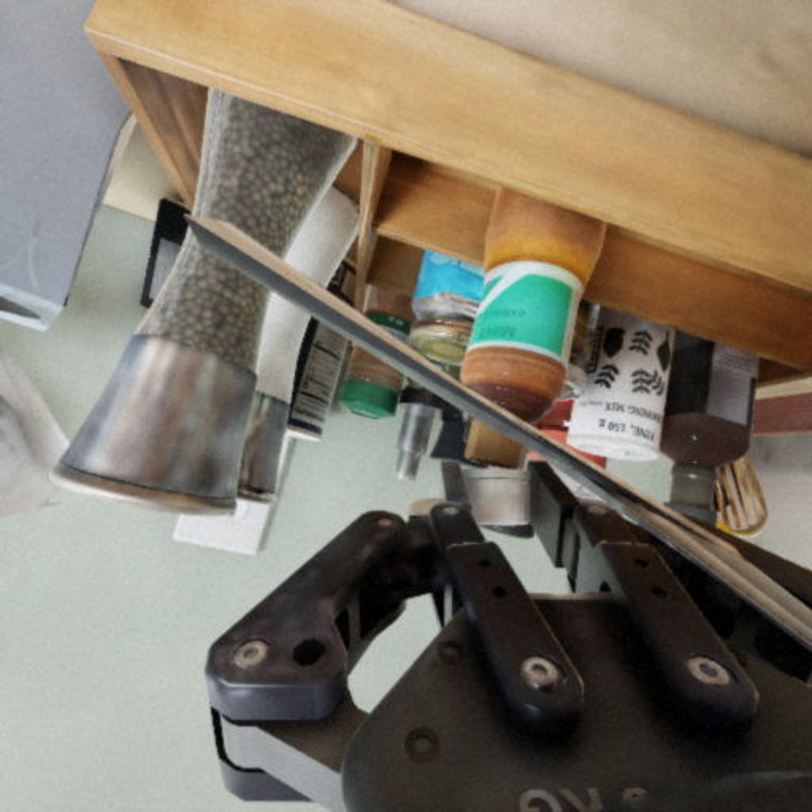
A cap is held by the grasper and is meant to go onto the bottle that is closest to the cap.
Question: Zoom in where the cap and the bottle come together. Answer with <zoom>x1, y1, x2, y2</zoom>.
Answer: <zoom>410, 380, 570, 540</zoom>
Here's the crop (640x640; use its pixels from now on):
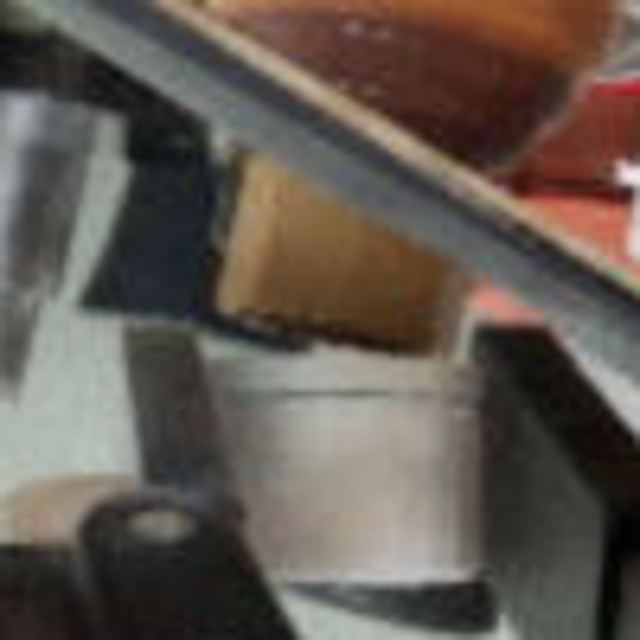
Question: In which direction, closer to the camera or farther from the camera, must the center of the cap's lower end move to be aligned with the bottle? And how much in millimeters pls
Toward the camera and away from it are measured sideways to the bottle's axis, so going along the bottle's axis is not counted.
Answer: Hard to tell from this view: somewhere between 9.0 mm farther and 36.0 mm farther. A closer look or another angle would help.
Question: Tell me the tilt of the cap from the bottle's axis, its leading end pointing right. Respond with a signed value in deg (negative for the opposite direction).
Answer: -13
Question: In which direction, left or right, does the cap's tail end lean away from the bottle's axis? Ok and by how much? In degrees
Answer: Right, 13°
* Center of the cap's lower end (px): (321, 367)
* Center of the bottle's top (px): (333, 334)
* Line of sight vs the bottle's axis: 84°
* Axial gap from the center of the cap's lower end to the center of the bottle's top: 4.6 mm
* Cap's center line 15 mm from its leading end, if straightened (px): (288, 523)
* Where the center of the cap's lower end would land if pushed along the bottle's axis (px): (330, 319)
